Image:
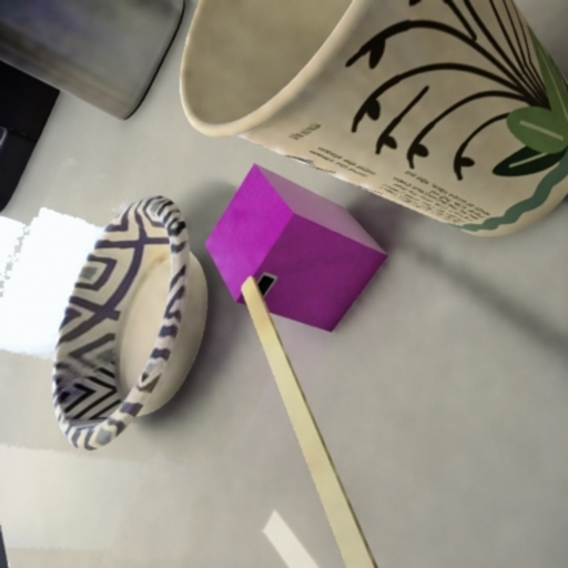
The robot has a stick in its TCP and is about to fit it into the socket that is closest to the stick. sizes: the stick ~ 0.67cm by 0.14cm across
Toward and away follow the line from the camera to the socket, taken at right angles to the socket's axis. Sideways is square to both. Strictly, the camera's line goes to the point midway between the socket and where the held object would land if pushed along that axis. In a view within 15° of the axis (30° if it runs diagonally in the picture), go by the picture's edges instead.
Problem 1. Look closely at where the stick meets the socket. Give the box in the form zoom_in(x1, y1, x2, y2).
zoom_in(180, 230, 300, 350)
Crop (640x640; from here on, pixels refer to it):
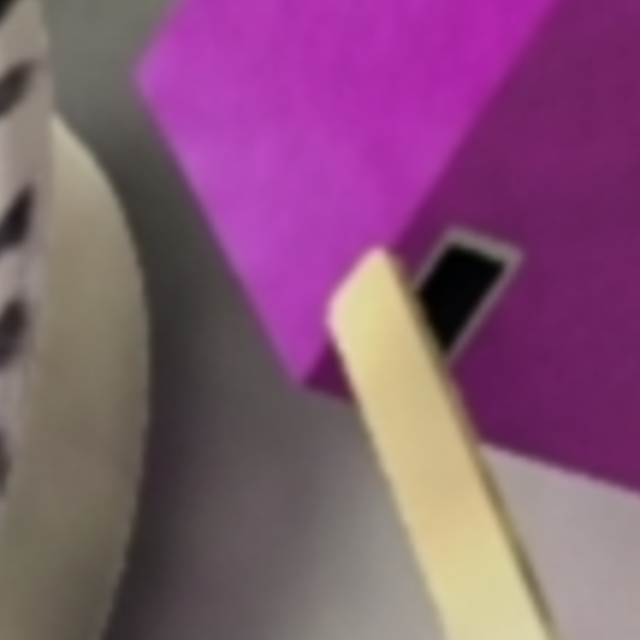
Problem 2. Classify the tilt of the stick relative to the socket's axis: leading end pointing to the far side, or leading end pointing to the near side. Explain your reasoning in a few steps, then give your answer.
If it were straight, the stick would be seen about 40° from end-on
It's seen about 33° from end-on
Its rear end leans 40 - 33 = 7° to the near side, so its leading end points to the far side
Answer: far side
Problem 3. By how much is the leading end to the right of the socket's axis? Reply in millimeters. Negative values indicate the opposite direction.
-3.7
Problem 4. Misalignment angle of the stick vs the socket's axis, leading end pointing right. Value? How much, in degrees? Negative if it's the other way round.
4
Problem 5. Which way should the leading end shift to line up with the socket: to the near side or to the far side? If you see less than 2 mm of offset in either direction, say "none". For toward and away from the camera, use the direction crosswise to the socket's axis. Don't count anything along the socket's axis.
far side
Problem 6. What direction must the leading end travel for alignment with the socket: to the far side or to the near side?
far side
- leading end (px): (359, 277)
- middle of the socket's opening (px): (440, 311)
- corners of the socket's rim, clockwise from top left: (449, 241), (509, 263), (431, 379), (370, 359)
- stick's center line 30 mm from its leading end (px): (457, 521)
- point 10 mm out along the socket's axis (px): (488, 392)
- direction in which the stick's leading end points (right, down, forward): [-0.25, -0.51, 0.82]
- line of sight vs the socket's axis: 41°
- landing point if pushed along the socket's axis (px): (345, 253)
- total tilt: 9°
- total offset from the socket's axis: 9.9 mm
